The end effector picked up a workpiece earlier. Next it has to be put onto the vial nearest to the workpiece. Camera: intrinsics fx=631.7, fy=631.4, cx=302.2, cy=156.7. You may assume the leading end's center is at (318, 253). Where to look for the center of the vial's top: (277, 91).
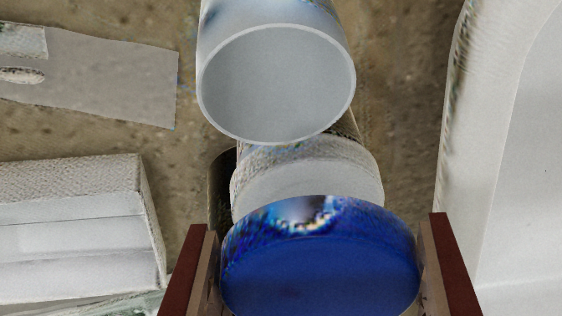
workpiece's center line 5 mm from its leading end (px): (319, 274)
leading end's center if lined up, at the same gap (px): (293, 211)
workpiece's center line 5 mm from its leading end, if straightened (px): (321, 274)

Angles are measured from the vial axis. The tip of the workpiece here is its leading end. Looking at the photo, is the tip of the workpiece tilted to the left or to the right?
To the right.

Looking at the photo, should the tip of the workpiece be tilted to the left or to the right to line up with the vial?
To the left.
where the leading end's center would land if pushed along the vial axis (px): (299, 135)
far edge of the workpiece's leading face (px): (324, 301)

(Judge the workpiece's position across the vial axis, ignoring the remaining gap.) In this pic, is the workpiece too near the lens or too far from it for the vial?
Too far

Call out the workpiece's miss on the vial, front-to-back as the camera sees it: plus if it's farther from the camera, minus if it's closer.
+16 mm
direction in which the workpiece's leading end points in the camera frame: [-0.01, -0.74, 0.67]
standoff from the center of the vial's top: 34 mm
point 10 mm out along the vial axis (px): (281, 121)
